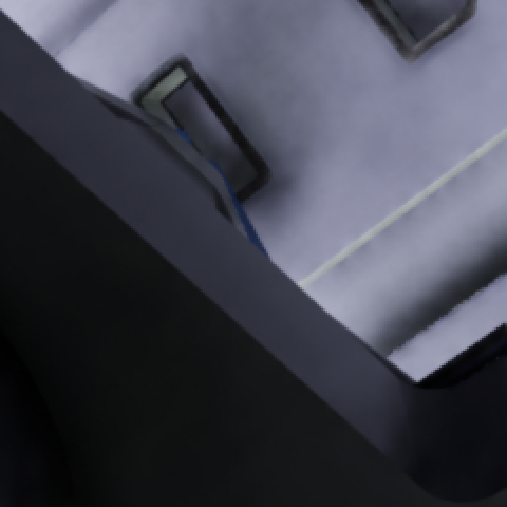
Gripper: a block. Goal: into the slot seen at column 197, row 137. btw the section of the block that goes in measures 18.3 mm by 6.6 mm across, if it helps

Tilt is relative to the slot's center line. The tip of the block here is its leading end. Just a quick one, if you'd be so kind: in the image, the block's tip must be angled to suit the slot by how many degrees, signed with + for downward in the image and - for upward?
-16.7°
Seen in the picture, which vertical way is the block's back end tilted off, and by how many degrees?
Up, 16.7°
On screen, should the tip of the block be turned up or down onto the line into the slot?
up
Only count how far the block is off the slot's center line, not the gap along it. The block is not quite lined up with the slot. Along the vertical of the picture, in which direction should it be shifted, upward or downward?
Upward
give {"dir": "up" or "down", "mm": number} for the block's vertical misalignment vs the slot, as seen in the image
{"dir": "down", "mm": 13.3}
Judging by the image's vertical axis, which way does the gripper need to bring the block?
Up
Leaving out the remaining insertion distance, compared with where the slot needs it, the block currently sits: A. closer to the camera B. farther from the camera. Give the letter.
A
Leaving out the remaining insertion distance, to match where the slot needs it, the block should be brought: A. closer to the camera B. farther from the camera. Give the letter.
B
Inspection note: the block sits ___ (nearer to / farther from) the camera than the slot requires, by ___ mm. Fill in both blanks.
Nearer to, 5.1 mm
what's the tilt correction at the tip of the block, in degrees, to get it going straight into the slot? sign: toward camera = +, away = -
-10.4°
